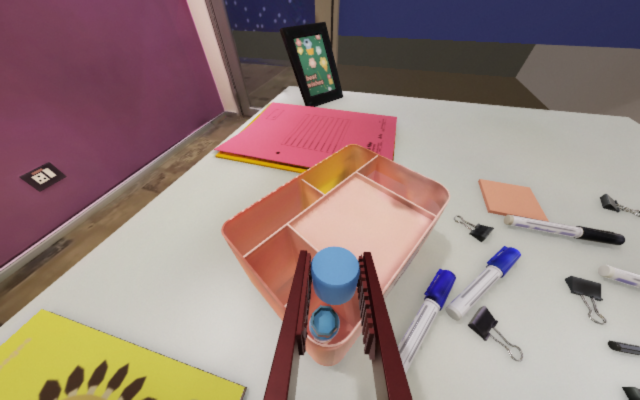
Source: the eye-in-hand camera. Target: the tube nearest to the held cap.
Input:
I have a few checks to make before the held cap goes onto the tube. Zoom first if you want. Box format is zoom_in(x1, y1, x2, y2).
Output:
zoom_in(290, 230, 400, 340)
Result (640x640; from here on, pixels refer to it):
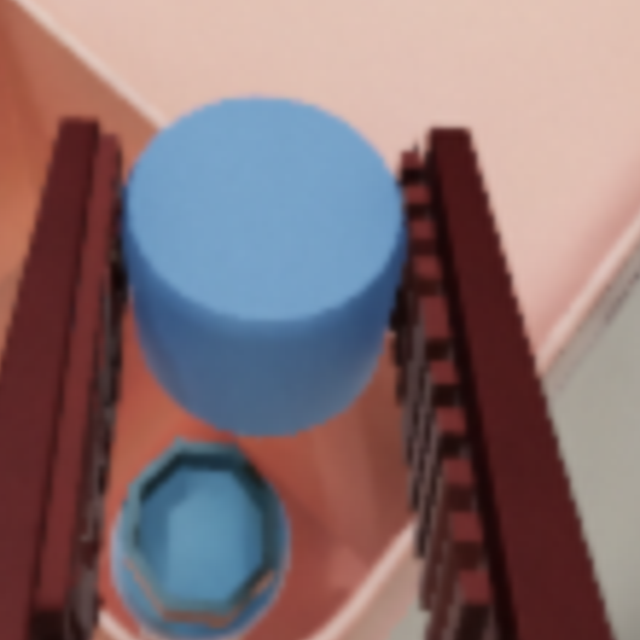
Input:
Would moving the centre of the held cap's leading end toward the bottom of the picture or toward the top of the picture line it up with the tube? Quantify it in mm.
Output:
down, 8 mm
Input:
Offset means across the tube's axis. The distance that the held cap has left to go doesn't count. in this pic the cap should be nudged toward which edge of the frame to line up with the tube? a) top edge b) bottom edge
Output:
b
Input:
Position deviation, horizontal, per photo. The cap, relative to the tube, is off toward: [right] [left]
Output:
Right
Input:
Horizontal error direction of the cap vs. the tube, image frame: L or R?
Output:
R
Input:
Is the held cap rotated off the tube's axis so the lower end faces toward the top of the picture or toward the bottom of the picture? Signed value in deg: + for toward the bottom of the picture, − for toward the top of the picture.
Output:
+12
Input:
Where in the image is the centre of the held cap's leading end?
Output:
(258, 325)
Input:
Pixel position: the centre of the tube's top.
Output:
(201, 522)
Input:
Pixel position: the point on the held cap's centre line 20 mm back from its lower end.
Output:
(263, 204)
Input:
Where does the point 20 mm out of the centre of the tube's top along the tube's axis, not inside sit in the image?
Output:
(203, 478)
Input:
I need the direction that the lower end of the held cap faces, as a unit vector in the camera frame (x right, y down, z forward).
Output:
[0.02, 0.82, 0.57]
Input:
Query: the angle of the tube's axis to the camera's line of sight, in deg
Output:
13°
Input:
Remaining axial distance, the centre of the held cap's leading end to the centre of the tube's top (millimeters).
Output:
Can't tell exactly when looking along the axis: probably 36 to 55 mm. A side view would help.
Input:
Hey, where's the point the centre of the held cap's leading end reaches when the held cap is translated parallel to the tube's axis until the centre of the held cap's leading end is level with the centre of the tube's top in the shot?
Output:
(243, 452)
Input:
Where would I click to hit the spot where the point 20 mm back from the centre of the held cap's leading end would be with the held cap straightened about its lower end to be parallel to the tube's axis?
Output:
(267, 245)
